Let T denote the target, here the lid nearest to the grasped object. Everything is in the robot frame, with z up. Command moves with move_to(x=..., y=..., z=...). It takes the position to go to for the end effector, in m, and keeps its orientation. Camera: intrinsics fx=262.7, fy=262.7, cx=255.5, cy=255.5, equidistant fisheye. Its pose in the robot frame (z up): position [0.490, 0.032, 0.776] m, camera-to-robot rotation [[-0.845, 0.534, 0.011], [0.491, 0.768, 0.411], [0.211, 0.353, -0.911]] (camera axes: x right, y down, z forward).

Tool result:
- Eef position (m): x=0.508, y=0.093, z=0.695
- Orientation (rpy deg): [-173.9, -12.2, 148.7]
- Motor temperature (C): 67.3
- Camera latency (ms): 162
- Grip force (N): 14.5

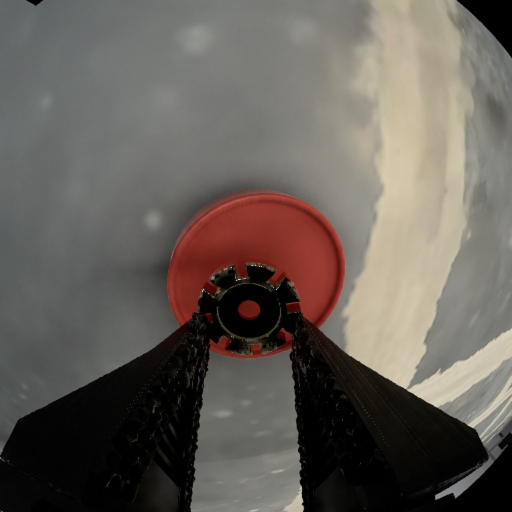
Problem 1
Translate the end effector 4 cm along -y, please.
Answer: move_to(x=0.508, y=0.053, z=0.695)

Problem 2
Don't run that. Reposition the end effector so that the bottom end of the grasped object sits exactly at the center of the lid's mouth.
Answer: move_to(x=0.502, y=0.106, z=0.669)
